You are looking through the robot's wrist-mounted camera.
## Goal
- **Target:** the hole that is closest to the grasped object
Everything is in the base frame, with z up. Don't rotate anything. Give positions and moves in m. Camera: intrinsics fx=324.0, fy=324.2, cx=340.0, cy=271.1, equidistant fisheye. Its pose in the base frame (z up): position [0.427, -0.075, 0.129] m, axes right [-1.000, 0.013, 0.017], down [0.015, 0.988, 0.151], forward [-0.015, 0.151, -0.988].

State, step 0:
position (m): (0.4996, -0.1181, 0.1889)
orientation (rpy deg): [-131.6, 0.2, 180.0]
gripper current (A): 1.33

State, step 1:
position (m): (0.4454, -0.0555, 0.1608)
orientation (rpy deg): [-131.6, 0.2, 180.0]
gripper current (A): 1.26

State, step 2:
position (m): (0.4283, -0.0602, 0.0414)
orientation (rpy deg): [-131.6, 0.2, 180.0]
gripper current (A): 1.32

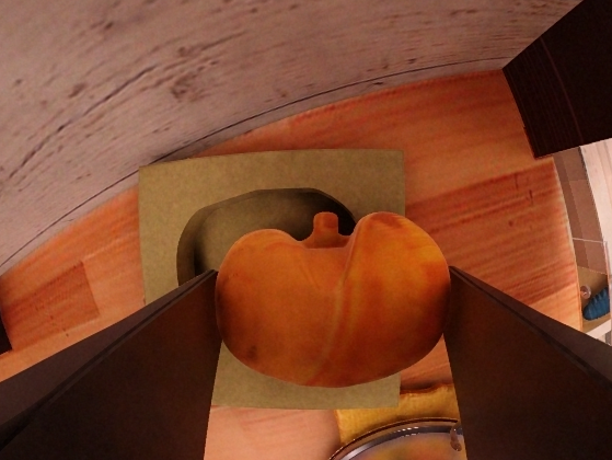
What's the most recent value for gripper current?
1.32 A
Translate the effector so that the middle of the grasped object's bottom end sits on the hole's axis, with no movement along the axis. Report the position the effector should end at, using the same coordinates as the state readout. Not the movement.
(0.4500, -0.0678, 0.0414)
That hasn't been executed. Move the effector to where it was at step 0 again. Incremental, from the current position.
(0.0713, -0.0579, 0.1475)
